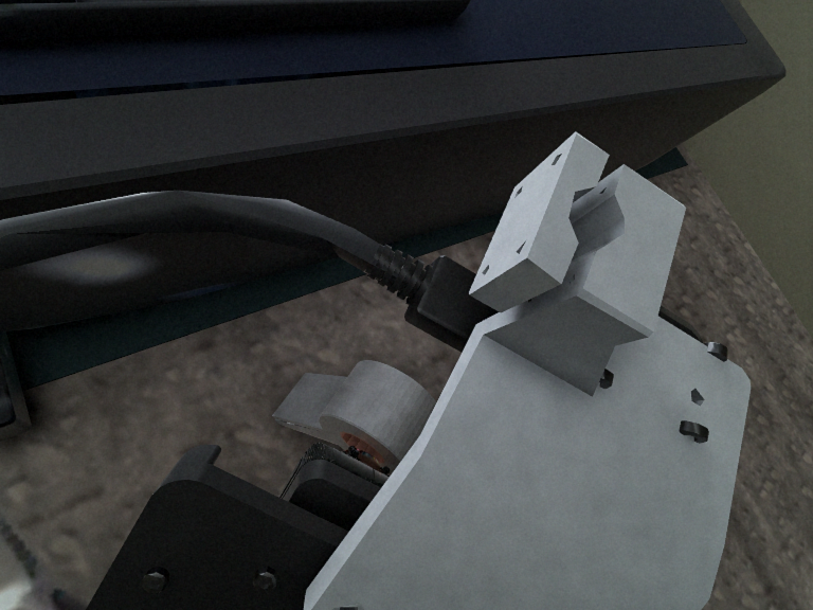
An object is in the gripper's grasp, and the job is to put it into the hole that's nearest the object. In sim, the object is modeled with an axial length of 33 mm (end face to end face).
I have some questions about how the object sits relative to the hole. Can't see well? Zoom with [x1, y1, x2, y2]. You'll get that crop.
[310, 410, 420, 520]
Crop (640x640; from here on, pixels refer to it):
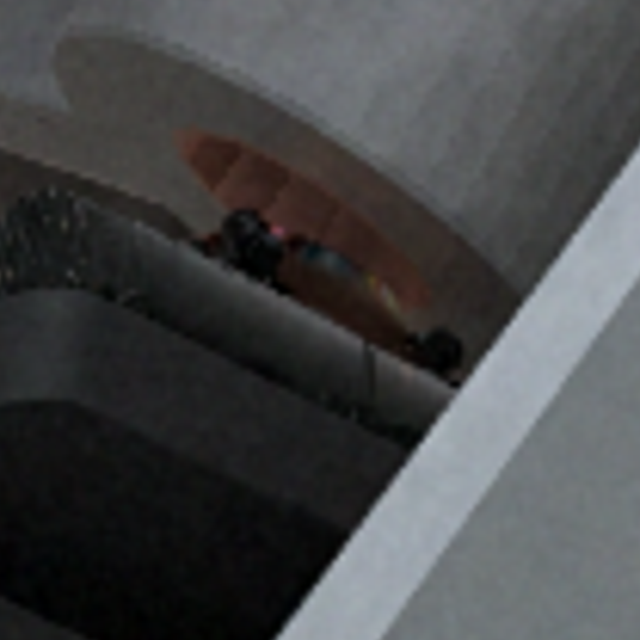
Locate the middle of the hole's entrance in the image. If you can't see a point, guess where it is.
(301, 220)
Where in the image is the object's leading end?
(315, 260)
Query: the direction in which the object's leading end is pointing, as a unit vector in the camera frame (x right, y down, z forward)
[0.38, -0.79, 0.48]
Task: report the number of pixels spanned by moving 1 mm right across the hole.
15.7
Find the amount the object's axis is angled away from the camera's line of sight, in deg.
79°
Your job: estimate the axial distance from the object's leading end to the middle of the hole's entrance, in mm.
0.9 mm
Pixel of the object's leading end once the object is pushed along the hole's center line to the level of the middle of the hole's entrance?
(323, 249)
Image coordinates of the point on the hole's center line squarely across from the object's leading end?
(293, 232)
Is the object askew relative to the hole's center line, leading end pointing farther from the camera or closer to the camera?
Closer
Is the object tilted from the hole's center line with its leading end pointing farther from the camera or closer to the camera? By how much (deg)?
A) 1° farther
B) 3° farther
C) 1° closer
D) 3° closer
D
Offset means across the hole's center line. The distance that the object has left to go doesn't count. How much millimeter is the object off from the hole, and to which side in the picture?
2.2 mm to the right
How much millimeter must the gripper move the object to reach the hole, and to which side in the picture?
2.2 mm to the left
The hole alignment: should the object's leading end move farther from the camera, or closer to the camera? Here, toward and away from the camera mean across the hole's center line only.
Closer
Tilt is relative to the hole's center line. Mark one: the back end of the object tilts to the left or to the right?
right
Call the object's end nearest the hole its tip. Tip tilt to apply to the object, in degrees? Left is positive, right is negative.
-8°
